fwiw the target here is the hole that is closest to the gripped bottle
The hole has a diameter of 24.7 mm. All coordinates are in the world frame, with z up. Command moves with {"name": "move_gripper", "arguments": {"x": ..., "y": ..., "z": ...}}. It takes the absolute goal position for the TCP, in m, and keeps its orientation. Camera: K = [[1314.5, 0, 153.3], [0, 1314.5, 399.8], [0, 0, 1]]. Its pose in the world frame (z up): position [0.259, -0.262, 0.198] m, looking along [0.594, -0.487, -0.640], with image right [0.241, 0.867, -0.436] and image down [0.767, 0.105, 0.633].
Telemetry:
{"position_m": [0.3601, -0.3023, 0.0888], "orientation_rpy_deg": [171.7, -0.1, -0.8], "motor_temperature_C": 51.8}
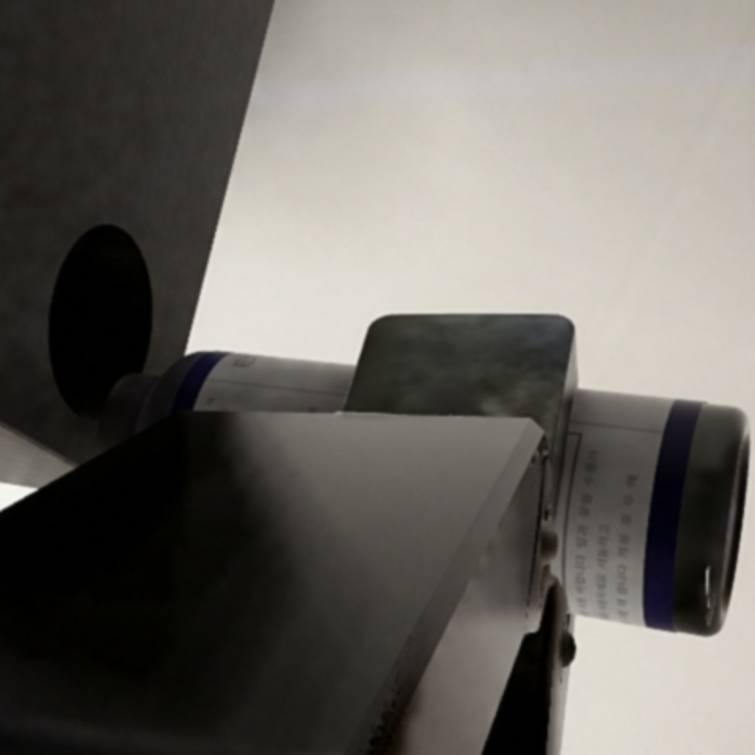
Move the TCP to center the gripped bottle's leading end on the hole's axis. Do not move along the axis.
{"name": "move_gripper", "arguments": {"x": 0.3491, "y": -0.3023, "z": 0.0804}}

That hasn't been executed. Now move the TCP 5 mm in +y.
{"name": "move_gripper", "arguments": {"x": 0.3601, "y": -0.2973, "z": 0.0888}}
